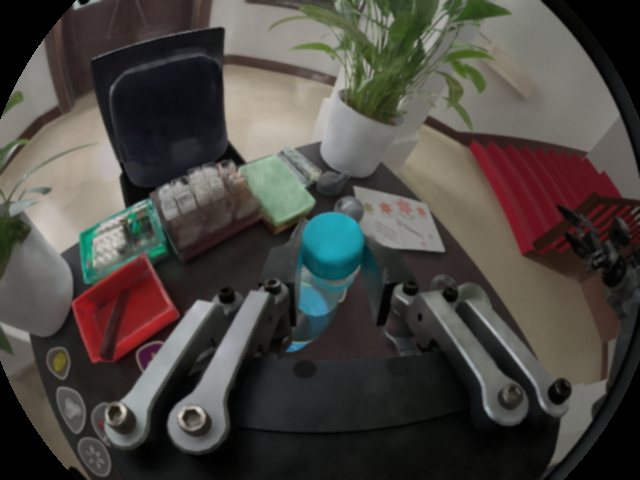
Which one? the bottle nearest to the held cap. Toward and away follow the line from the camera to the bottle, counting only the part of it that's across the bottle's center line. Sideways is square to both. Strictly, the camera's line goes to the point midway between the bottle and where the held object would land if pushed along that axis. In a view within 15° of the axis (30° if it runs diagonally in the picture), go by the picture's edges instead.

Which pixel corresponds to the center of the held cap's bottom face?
(331,252)
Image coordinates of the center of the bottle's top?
(342,258)
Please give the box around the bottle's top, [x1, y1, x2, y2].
[322, 240, 361, 277]
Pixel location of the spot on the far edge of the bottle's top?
(351,244)
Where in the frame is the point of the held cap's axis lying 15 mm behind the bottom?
(333,238)
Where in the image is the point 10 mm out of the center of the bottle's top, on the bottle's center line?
(348,249)
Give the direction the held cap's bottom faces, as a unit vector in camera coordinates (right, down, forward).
[-0.02, 0.52, 0.85]
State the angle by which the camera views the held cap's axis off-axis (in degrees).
29 degrees
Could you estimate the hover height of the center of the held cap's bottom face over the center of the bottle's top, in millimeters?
8.3 mm
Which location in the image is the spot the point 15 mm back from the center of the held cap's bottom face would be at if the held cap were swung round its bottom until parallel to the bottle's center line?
(341,238)
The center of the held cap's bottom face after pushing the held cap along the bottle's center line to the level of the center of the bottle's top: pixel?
(326,259)
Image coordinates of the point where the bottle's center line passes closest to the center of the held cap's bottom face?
(347,251)
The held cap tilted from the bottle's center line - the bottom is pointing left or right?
Right
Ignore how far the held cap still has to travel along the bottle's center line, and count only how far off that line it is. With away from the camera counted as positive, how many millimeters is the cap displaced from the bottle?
-7.1 mm
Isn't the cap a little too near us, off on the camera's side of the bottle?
Yes
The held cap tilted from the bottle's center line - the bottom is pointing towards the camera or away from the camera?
Away
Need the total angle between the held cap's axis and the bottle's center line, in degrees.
15 degrees
